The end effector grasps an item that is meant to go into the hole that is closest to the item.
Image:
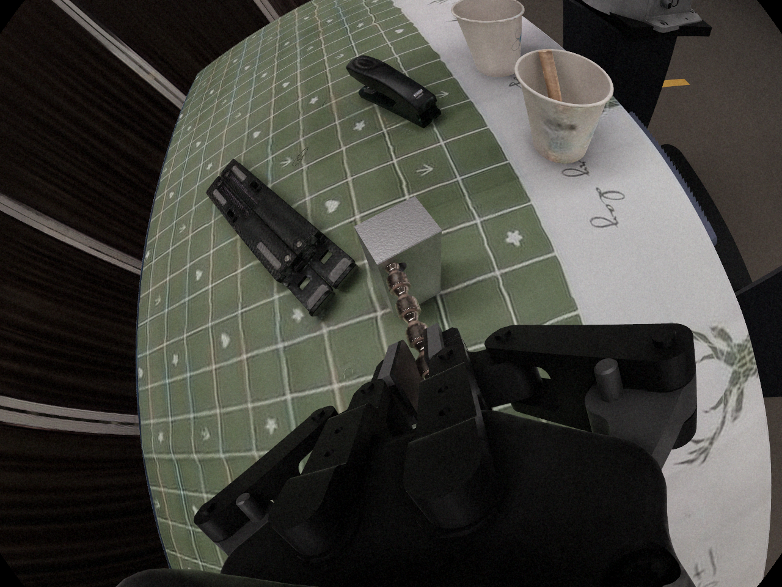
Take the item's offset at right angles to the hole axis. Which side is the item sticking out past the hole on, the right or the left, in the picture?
left
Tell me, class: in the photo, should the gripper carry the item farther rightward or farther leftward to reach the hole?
It should carry it farther rightward.
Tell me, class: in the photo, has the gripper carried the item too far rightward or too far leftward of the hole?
It has carried it too far leftward.
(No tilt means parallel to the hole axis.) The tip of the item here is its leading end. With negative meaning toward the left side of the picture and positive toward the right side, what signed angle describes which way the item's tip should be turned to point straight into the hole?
-9°
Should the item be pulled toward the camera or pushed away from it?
pushed
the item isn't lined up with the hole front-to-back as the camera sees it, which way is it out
forward, toward the camera
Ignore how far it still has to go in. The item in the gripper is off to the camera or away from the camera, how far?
To the camera, 9.2 mm.
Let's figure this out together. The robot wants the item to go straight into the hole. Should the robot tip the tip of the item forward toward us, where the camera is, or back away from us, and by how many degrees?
Forward toward us, 10 degrees.
